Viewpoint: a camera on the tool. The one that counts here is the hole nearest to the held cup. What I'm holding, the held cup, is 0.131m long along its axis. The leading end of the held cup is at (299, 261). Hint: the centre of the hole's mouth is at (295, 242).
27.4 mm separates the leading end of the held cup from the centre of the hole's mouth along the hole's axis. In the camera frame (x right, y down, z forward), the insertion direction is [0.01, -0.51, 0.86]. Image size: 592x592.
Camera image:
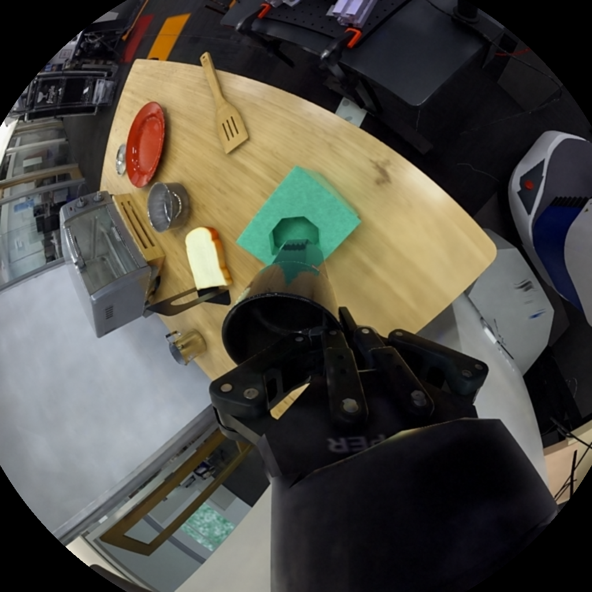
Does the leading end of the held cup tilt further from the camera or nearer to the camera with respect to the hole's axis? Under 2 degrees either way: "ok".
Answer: ok
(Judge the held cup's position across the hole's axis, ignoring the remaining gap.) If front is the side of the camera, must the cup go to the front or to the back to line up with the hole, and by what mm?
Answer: To the front, 13.2 mm.
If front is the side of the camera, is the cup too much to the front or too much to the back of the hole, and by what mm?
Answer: Too much to the back, 13.2 mm.
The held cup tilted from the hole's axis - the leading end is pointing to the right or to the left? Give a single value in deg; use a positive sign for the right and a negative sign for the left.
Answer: 5
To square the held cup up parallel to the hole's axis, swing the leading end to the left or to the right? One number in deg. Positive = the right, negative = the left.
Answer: -5
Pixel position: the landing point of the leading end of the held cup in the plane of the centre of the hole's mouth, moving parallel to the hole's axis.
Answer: (299, 252)
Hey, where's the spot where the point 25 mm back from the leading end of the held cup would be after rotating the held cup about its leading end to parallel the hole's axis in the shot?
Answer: (299, 271)
